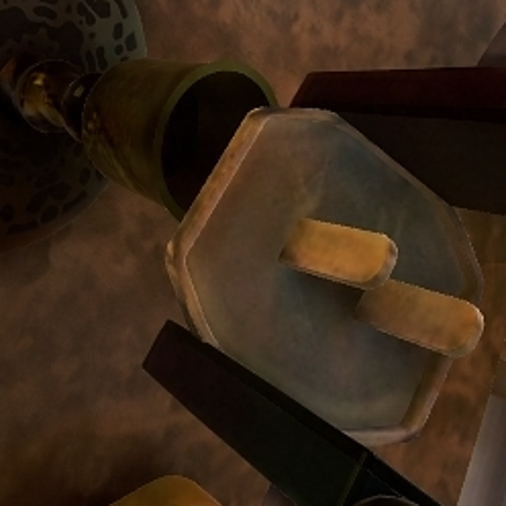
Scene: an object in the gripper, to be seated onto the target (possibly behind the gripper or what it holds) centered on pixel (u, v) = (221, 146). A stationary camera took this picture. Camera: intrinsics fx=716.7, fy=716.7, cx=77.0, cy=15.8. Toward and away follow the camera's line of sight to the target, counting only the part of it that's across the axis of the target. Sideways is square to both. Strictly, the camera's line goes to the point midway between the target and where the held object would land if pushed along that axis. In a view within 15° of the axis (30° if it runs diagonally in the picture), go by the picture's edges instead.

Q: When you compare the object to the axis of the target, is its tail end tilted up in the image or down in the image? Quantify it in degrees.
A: 6 degrees up

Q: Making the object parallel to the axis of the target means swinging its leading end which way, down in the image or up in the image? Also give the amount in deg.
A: 6 degrees up

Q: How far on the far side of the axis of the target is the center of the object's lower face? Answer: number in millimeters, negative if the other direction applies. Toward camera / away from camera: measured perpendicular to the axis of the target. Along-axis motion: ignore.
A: -5.9

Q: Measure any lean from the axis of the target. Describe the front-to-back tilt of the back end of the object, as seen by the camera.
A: Leaning toward the camera
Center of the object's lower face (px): (323, 268)
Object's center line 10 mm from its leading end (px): (375, 283)
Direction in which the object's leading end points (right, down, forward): [-0.27, 0.16, 0.95]
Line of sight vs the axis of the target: 44 degrees
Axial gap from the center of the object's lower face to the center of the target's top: 30.1 mm
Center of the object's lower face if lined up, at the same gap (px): (374, 191)
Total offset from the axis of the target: 13.1 mm
